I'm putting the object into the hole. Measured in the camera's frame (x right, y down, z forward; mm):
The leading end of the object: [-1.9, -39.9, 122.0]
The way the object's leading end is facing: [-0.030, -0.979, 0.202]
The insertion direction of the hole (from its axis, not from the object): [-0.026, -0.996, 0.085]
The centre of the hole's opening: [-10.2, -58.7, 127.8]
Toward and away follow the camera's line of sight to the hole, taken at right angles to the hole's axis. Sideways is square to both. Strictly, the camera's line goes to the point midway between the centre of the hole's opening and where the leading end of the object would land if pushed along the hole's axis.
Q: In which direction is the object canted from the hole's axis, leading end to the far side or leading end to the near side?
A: Far side
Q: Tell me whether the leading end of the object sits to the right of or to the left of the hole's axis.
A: Right
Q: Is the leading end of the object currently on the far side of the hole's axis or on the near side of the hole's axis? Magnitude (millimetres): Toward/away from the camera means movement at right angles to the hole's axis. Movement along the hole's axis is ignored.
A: Near side, 4 mm
